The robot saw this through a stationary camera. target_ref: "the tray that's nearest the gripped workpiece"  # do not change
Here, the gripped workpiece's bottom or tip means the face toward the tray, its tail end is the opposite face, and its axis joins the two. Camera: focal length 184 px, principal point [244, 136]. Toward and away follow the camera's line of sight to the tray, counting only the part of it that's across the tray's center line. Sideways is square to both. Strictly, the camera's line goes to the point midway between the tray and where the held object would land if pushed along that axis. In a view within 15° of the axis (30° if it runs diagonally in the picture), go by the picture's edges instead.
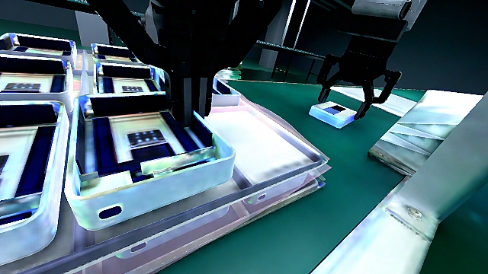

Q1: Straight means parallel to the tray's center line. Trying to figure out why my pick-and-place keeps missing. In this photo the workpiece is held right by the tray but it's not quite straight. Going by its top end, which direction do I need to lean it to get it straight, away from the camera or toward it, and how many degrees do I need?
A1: Toward the camera, 2°

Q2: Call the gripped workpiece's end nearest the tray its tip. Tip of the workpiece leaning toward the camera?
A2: Yes

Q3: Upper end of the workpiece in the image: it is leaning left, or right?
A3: left

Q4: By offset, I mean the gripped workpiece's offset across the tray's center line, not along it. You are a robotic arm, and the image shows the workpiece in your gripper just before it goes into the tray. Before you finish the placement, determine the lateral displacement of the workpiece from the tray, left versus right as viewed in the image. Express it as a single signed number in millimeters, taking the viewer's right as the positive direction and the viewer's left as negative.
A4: -5.6 mm

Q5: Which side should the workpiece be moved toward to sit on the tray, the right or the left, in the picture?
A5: right

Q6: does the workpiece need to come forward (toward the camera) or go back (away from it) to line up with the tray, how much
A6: back, 8.7 mm

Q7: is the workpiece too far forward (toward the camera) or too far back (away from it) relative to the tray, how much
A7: too far forward, 8.7 mm

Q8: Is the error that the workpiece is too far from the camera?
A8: No
